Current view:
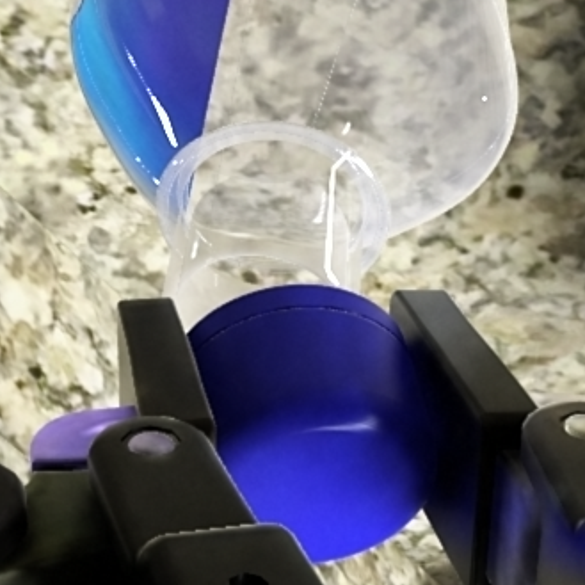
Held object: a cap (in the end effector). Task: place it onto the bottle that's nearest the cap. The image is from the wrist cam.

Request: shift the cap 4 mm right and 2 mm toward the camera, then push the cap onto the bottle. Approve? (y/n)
No. That move goes the wrong way. Swing the cap's tail end 13.6° left, pivoting on its leading end. Move the cap 4 mm left and 2 mm toward the camera. Then push it straight on.
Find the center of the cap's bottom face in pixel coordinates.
[286, 372]
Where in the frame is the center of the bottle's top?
[257, 319]
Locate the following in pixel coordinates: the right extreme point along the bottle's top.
[359, 332]
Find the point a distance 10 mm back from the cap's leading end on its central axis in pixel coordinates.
[300, 432]
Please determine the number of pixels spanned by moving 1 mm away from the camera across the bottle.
5.6
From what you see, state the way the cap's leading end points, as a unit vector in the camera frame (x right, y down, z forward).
[-0.03, -0.61, 0.79]
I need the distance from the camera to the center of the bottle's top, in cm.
17.0 cm
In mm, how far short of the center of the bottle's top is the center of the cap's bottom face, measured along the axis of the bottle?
6 mm
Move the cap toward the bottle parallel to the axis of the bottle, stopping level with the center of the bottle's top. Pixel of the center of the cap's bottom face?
[289, 337]
